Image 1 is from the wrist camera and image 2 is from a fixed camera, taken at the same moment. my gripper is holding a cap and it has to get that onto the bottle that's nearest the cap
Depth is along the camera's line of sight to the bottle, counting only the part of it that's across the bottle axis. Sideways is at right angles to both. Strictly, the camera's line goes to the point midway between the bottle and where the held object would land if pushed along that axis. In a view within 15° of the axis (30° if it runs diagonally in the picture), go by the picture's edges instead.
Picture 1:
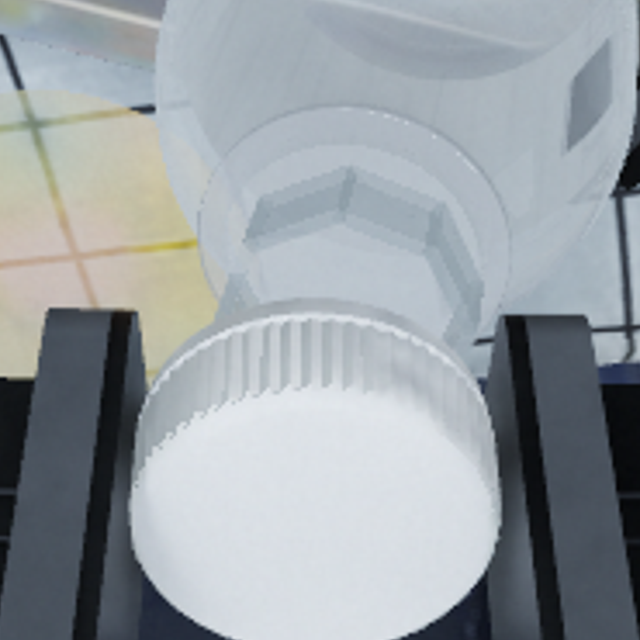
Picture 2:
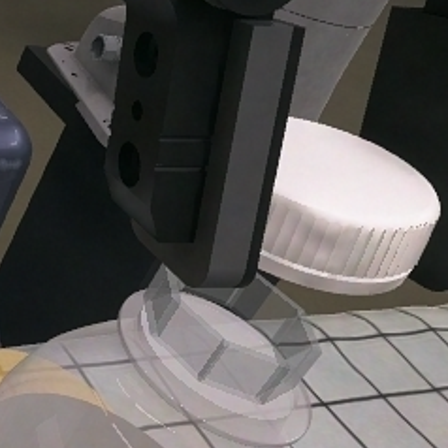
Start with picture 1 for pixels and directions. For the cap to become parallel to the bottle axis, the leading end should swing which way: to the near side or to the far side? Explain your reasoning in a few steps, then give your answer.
Leading end at x=315, y=435
10 mm back along its center line: x=314, y=519
If it were straight, that would be at x=296, y=512
The difference has a component of 3.7 px to the far side
At about 9.51 px/mm, that's 3.7 / 9.51 = 0.4 mm
Its back end leans asin(0.4 / 10) = 2° that way, so its leading end points to the near side
Final answer: far side

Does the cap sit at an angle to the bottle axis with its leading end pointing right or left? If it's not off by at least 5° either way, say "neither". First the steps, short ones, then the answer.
Leading end at x=315, y=435
10 mm back along its center line: x=314, y=519
If it were straight, that would be at x=296, y=512
The difference has a component of 20.2 px right
At about 12.66 px/mm, that's 20.2 / 12.66 = 1.6 mm
Its back end leans asin(1.6 / 10) = 9° that way, so its leading end points left
Final answer: left

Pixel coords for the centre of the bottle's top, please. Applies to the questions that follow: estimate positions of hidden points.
x=344, y=326

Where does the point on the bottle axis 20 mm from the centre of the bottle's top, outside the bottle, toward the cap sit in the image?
x=310, y=460

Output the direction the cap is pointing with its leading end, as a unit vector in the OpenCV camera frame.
[-0.02, -0.67, 0.74]

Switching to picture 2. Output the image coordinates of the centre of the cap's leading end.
x=290, y=228

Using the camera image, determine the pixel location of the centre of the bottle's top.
x=239, y=305

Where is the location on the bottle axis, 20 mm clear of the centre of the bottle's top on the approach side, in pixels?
x=306, y=209

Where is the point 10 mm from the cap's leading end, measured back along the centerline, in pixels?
x=314, y=172

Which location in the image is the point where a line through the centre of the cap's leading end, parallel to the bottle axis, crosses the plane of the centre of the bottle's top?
x=239, y=302

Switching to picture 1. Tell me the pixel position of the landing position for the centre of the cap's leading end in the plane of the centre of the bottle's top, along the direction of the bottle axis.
x=341, y=331
